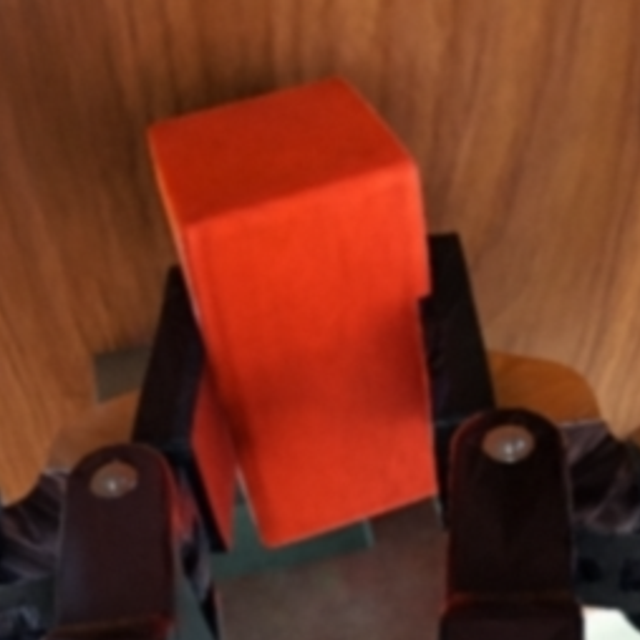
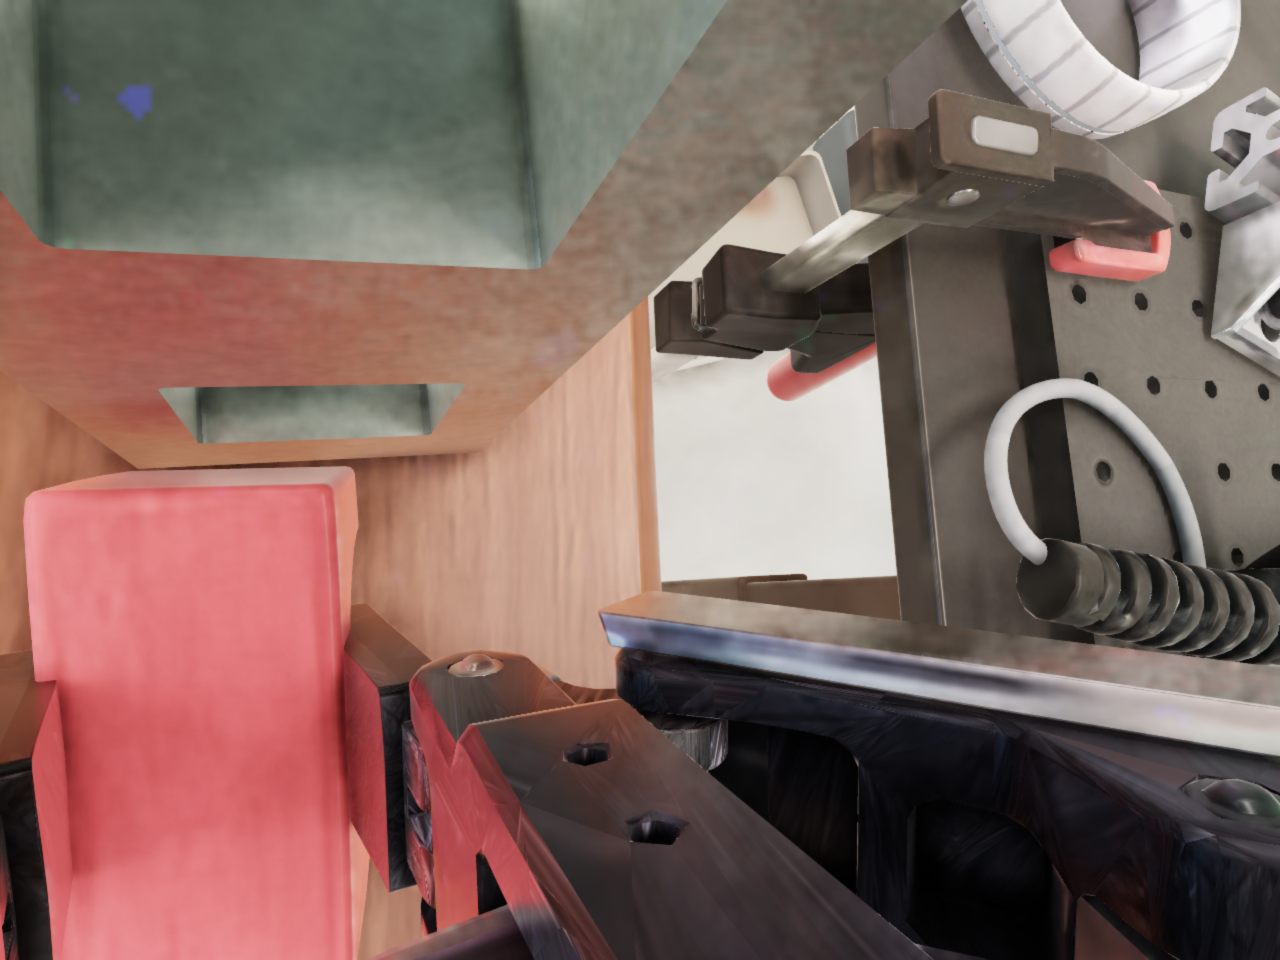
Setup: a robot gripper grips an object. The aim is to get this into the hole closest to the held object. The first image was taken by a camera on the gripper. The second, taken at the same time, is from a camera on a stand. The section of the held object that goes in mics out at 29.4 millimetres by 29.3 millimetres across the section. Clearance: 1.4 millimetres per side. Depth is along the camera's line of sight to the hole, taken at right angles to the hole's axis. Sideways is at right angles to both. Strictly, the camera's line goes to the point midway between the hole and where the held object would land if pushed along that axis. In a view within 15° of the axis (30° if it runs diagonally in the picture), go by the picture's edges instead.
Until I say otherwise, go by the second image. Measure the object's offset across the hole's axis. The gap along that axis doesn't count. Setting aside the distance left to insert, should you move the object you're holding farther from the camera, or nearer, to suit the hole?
Farther
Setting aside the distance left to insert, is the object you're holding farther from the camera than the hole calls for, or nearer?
Nearer
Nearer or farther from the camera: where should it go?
farther
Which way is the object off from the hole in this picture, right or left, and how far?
Left, 12.1 mm
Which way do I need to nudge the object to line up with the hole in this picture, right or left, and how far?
Right, 12.1 mm
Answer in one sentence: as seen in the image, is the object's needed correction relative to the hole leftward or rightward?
Its needed correction is rightward.
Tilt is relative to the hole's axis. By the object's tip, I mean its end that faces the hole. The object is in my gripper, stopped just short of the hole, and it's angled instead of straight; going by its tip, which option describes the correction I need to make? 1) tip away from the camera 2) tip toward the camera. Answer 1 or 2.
1
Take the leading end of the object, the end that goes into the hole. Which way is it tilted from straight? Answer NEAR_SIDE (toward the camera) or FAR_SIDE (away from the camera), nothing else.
NEAR_SIDE
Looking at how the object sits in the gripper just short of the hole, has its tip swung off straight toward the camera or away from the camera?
Its tip has swung 13° toward the camera.
